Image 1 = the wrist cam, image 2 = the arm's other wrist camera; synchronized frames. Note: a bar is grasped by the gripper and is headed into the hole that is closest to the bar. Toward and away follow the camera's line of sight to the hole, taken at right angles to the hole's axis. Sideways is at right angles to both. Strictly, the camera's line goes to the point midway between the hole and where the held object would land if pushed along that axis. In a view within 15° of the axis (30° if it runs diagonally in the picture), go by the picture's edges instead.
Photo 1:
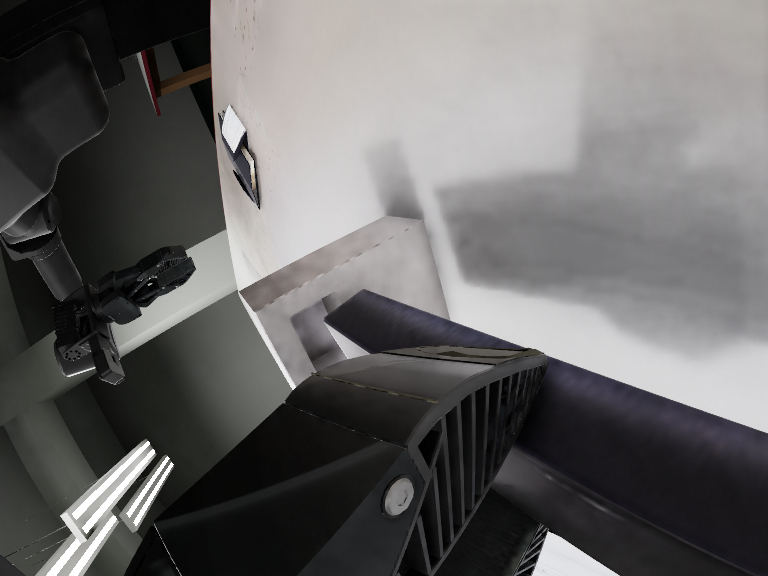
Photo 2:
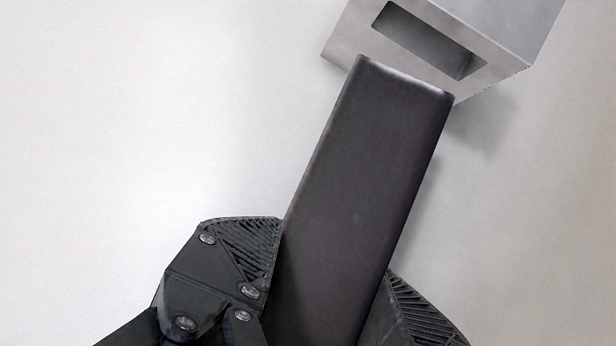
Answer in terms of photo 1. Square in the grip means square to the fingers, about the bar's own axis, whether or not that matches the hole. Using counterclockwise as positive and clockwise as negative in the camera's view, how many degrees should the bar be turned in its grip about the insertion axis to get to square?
-5°
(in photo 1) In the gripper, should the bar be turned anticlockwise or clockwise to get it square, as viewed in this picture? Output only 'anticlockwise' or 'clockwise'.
clockwise
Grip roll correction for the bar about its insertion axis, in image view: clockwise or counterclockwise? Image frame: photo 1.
clockwise
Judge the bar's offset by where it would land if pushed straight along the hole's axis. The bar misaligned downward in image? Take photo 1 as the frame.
No
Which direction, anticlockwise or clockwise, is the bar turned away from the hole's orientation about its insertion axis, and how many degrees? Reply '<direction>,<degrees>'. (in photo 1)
anticlockwise,7
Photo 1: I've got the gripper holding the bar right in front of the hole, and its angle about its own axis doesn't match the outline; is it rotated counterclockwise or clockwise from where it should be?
It's rotated 7° counterclockwise from where it should be.
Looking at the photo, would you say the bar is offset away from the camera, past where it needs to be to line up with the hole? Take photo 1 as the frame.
Yes
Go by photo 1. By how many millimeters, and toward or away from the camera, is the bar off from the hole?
4 mm away from the camera.
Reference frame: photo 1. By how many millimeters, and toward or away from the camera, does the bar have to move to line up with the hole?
4 mm toward the camera.
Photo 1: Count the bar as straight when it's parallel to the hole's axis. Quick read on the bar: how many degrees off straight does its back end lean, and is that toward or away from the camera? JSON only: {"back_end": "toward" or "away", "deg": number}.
{"back_end": "toward", "deg": 6}
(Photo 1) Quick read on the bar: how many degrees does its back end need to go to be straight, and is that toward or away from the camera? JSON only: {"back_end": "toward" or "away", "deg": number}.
{"back_end": "away", "deg": 6}
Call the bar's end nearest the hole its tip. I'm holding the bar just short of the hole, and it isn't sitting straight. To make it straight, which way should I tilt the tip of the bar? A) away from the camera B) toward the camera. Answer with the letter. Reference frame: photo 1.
B
